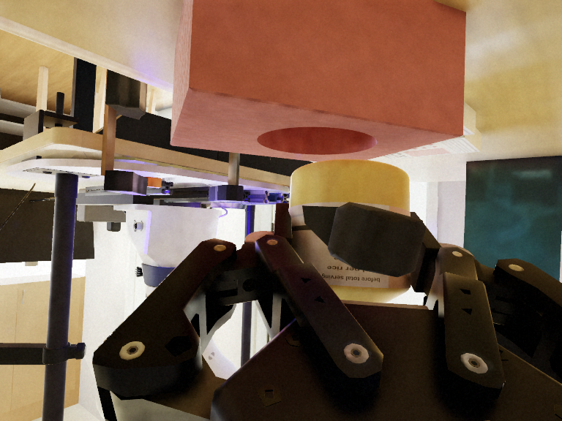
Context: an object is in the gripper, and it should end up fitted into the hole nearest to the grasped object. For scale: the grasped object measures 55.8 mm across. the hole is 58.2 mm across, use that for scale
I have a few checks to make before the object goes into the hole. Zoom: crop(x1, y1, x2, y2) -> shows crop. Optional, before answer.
crop(200, 30, 530, 360)
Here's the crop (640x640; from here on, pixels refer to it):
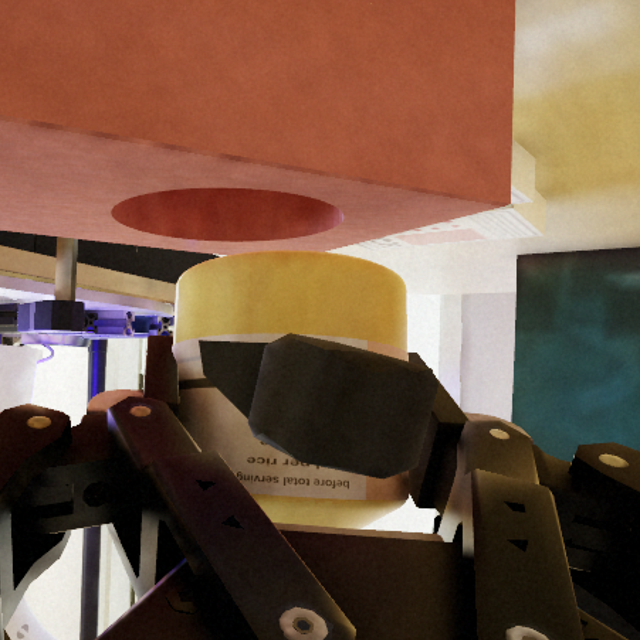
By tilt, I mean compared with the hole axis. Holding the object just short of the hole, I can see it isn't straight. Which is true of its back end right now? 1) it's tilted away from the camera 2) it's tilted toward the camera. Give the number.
2
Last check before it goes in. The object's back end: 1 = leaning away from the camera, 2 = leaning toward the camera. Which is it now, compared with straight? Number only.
2
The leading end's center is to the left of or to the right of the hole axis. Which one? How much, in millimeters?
right, 15.9 mm
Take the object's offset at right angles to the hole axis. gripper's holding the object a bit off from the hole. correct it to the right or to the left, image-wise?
to the left
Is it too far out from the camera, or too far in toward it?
Too far in toward the camera, 2.6 mm.
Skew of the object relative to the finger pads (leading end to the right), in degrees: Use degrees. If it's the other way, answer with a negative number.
-1
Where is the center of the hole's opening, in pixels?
x=225, y=219
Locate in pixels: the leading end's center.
x=288, y=278
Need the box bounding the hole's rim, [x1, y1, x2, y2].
[111, 187, 343, 241]
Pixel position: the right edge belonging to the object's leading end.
x=399, y=281
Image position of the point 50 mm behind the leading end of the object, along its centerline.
x=282, y=485
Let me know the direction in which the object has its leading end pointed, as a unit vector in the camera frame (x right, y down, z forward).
[0.06, -0.99, 0.15]
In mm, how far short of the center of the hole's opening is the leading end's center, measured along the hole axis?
15.3 mm
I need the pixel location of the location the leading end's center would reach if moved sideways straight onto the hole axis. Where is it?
x=223, y=279
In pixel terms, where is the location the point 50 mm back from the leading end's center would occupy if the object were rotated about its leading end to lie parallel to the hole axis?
x=281, y=482
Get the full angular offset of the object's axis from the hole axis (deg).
7°
